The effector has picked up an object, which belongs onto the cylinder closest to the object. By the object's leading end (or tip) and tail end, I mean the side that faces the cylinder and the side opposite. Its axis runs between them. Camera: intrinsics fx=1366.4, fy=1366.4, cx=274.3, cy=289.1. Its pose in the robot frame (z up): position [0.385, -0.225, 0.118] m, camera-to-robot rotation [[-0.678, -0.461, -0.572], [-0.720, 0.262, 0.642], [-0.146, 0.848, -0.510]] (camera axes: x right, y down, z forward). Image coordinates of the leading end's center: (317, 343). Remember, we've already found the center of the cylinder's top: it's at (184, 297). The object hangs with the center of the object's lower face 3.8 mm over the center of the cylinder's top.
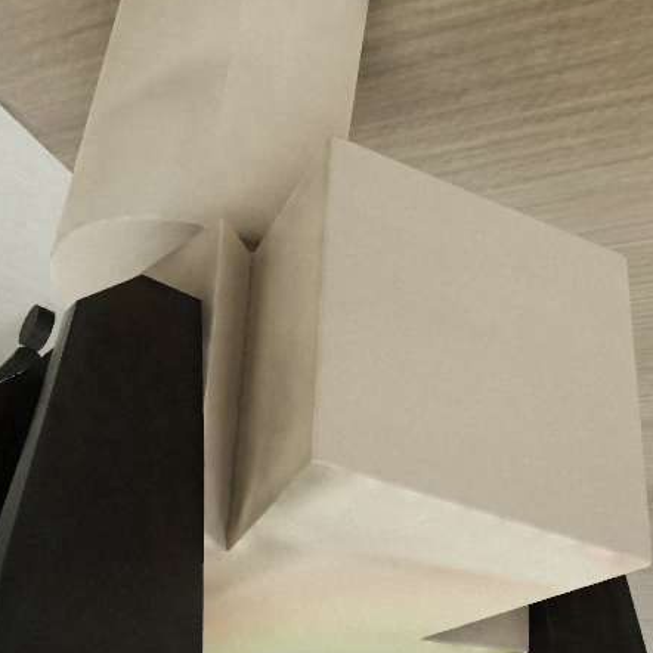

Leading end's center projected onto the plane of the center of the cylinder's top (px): (321, 311)
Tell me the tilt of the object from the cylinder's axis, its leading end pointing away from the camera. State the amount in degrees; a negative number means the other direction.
1.4
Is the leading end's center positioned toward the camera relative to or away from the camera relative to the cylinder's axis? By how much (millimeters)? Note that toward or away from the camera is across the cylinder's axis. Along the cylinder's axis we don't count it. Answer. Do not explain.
2 mm toward
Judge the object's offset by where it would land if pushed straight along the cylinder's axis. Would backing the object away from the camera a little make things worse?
No
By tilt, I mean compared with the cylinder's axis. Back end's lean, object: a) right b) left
a
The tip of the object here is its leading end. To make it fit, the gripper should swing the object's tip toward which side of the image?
Right
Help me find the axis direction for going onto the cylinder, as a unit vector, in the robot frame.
[0.00, 0.00, -1.00]
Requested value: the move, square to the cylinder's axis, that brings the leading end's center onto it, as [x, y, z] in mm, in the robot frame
[9.6, 11.1, 0.0]
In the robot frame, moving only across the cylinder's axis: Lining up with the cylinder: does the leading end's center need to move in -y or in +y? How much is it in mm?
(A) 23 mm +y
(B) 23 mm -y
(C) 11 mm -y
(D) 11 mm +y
D
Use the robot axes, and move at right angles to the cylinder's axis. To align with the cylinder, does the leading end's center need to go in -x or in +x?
+x
